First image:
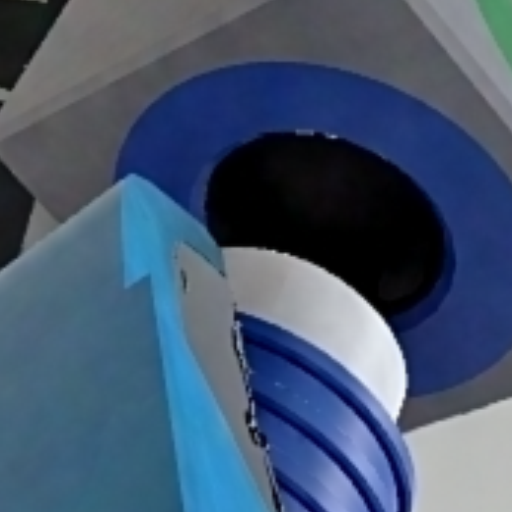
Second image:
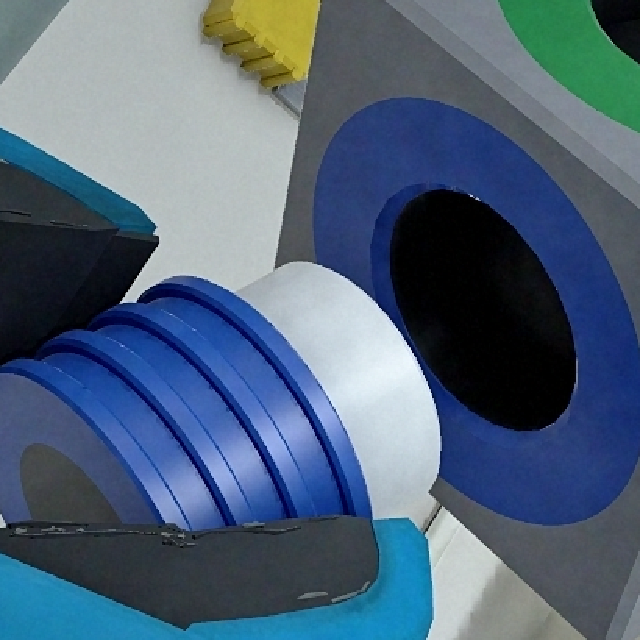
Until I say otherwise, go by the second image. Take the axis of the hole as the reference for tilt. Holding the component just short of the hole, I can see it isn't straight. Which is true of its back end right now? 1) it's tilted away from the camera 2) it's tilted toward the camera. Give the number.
1

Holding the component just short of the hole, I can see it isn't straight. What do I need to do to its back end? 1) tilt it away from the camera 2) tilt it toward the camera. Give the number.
2
